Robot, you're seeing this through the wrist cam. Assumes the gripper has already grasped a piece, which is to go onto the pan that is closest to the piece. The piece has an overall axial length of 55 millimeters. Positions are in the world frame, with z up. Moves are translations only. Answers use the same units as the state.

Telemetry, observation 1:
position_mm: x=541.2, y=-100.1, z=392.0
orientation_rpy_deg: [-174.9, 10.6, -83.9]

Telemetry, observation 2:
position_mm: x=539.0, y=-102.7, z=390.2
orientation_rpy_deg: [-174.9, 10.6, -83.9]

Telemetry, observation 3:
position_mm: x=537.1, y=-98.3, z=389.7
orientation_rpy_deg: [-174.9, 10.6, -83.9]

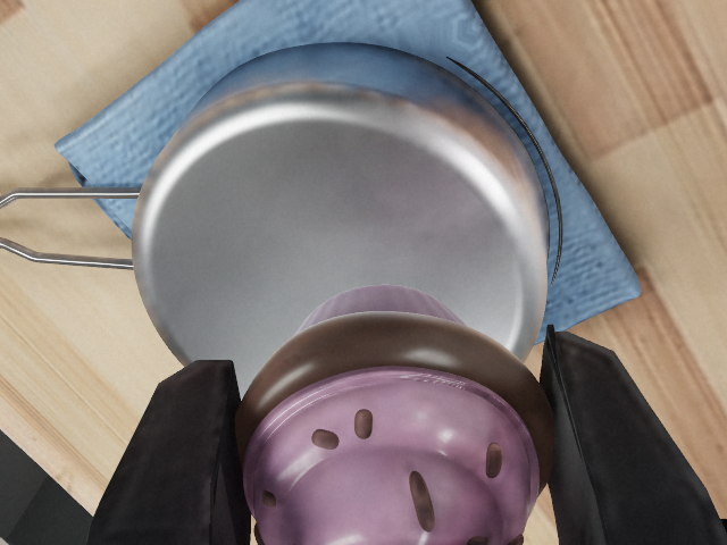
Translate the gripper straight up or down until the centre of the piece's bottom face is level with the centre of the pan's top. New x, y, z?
x=537.1, y=-98.3, z=366.6
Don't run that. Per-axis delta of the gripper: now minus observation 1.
x=-4.1, y=1.8, z=-2.3
